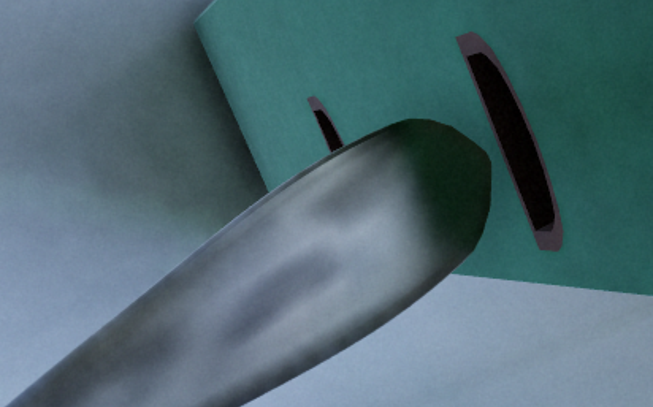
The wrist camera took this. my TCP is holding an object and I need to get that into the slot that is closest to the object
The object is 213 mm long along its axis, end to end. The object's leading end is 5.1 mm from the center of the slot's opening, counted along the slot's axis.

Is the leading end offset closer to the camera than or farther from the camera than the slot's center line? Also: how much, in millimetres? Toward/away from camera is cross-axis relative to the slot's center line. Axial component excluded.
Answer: 0 mm
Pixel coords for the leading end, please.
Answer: [484, 157]
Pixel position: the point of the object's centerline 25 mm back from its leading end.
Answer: [333, 256]
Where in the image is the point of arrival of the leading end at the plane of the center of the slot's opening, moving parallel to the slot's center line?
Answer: [517, 140]
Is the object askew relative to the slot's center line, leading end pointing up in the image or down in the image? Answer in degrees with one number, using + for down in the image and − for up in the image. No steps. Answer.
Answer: -6
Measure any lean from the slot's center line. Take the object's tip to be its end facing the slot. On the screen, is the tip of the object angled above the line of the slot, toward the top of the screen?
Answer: Yes
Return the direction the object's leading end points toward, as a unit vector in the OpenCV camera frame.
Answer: [0.80, -0.52, 0.30]
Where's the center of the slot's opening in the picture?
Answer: [516, 143]
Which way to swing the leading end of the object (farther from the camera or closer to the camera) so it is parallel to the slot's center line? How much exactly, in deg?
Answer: 7 degrees closer
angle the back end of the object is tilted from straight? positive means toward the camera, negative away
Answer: +7°
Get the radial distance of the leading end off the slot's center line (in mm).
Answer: 1
